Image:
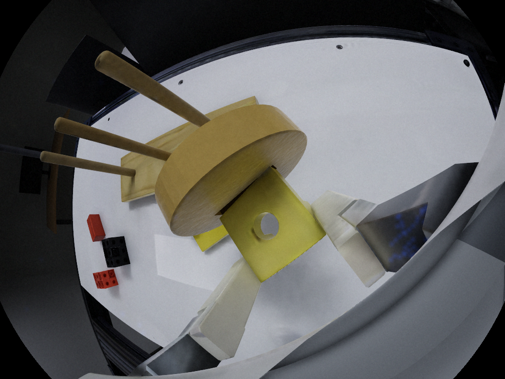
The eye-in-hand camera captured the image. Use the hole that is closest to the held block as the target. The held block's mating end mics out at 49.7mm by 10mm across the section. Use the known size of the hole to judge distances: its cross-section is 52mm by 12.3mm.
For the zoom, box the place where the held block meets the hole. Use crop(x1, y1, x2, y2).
crop(160, 130, 320, 290)
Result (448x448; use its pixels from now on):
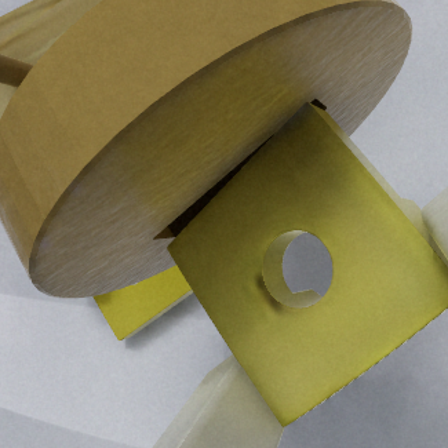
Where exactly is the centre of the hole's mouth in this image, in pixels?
x=238, y=174
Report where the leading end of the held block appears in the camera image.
x=242, y=181
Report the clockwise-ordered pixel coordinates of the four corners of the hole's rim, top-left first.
x=151, y=239, x=315, y=98, x=327, y=107, x=175, y=237
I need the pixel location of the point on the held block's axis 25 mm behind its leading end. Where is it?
x=304, y=266
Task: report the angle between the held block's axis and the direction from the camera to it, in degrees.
65
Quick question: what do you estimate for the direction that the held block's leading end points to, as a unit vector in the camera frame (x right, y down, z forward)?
[-0.55, -0.72, 0.42]
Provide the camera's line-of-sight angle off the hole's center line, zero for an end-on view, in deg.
74
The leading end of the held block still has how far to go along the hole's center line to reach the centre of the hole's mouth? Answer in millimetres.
2.8 mm
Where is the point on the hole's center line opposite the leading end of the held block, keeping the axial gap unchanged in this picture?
x=245, y=183
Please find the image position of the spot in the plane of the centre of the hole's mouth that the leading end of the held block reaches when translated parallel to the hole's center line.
x=235, y=172
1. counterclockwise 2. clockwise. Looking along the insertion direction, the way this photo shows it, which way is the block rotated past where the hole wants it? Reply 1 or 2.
1
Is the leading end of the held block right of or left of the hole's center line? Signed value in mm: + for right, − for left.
-0.3
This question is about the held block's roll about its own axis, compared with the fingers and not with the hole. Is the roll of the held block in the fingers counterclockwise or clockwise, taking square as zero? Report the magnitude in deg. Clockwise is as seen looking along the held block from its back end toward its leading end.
8 deg counterclockwise
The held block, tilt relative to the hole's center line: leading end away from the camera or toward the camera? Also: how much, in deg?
10 deg away
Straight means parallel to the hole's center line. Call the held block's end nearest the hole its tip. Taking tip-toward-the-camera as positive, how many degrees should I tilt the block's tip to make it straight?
10 degrees
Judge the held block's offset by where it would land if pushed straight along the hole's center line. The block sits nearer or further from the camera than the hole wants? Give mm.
Nearer, 2.9 mm.
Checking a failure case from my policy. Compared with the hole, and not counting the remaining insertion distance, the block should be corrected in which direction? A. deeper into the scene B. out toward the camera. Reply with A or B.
A
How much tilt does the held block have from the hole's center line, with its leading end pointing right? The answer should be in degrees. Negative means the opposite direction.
0
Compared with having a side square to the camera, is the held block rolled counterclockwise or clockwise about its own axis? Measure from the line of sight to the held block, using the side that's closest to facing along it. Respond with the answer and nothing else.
Counterclockwise
